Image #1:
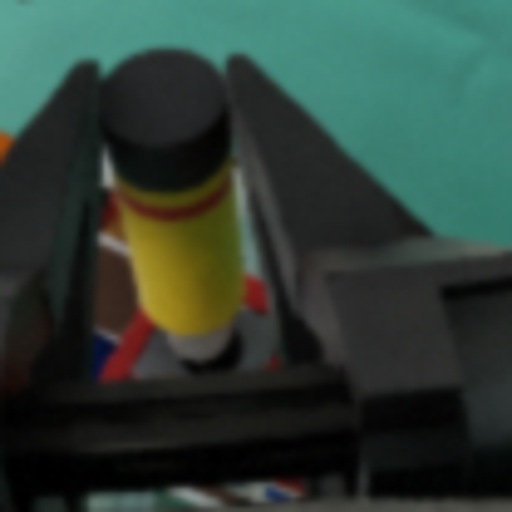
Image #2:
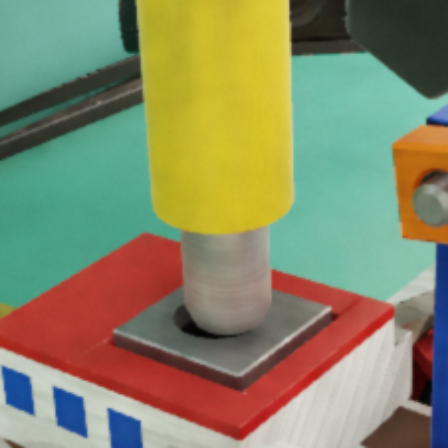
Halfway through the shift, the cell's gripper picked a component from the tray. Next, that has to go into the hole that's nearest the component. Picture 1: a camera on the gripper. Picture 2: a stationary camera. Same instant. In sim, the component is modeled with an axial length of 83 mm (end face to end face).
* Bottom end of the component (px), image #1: (200, 338)
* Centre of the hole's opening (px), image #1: (210, 349)
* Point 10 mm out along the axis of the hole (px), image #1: (207, 329)
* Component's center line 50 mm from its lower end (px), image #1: (179, 210)
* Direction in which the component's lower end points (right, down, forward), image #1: [0.05, 0.67, 0.74]
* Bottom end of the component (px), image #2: (228, 315)
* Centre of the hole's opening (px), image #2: (217, 316)
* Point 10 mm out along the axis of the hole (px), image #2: (214, 262)
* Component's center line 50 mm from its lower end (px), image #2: (213, 25)
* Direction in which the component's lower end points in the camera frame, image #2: [0.09, 0.87, 0.48]
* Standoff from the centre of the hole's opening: 1 mm
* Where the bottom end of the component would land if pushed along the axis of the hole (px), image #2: (229, 323)
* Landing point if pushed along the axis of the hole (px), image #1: (200, 341)
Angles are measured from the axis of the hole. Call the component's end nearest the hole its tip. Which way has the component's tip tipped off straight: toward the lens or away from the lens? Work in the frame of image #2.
Away from the lens, by 3°.
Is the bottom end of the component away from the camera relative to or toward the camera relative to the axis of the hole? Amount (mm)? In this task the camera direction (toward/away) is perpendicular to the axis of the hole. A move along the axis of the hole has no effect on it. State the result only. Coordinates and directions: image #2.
Toward, 2 mm
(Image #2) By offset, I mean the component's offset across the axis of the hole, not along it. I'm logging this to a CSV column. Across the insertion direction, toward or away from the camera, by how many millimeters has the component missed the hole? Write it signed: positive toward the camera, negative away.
2
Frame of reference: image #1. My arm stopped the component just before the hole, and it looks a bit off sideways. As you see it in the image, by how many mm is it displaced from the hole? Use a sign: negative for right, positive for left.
+2 mm
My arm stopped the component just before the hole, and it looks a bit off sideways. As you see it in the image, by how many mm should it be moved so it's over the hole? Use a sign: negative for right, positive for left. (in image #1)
-2 mm
